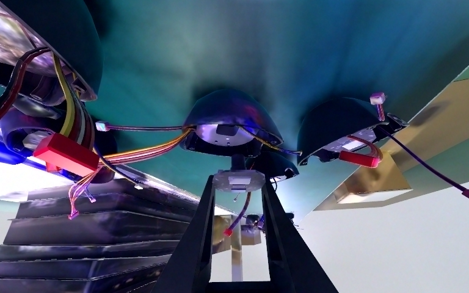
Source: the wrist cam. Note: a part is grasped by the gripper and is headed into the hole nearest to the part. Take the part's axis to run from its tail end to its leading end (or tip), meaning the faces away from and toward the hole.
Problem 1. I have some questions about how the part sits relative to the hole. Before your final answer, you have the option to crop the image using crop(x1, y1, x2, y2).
crop(170, 80, 290, 200)
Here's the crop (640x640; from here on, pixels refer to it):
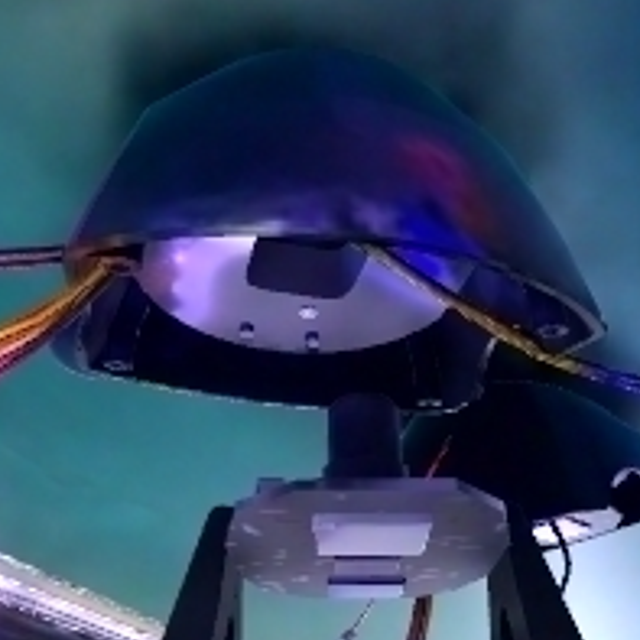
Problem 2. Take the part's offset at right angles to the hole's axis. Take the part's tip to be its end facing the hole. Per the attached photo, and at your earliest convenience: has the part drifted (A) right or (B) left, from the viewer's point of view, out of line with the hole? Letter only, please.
A
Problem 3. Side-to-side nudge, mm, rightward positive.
-9.5 mm
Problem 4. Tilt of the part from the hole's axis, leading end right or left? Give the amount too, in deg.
Right, 0.7 degrees
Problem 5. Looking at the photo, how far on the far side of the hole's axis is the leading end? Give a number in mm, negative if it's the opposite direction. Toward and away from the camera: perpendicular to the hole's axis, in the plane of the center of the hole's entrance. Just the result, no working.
-0.3
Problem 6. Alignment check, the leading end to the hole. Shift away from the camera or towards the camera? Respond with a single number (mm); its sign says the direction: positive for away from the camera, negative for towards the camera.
0.3
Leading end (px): (363, 404)
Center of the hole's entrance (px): (306, 262)
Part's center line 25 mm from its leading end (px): (366, 556)
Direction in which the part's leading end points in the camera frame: [-0.01, -0.88, 0.47]
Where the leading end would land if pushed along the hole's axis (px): (357, 260)
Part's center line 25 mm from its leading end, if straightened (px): (368, 553)
